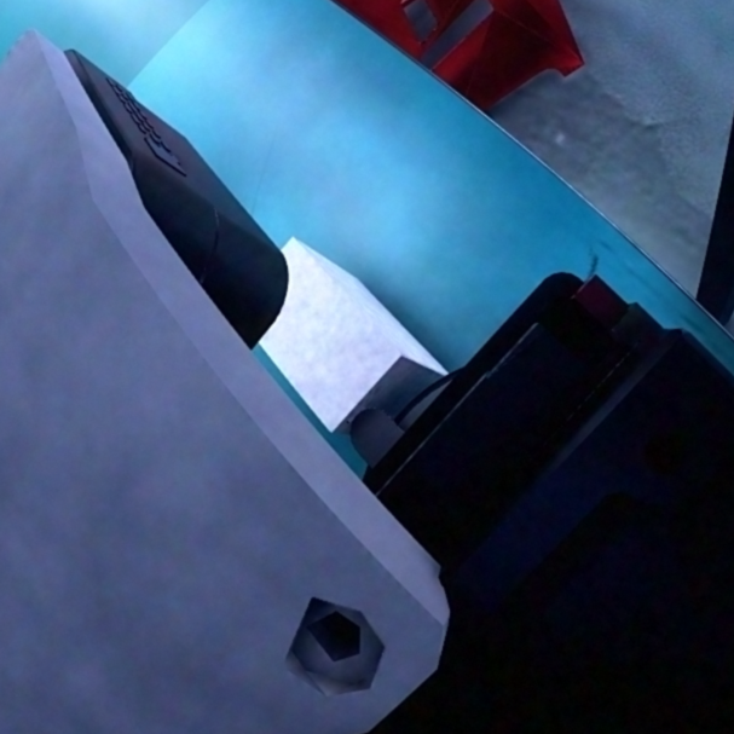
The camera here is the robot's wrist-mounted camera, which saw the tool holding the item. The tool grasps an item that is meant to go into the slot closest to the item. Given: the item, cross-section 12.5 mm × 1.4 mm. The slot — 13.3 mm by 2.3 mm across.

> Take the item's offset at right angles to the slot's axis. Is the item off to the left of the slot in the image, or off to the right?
It's off to the left.

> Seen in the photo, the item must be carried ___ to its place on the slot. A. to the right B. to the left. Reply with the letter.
A

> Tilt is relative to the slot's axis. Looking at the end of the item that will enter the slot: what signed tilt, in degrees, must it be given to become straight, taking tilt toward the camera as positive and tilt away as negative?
5°
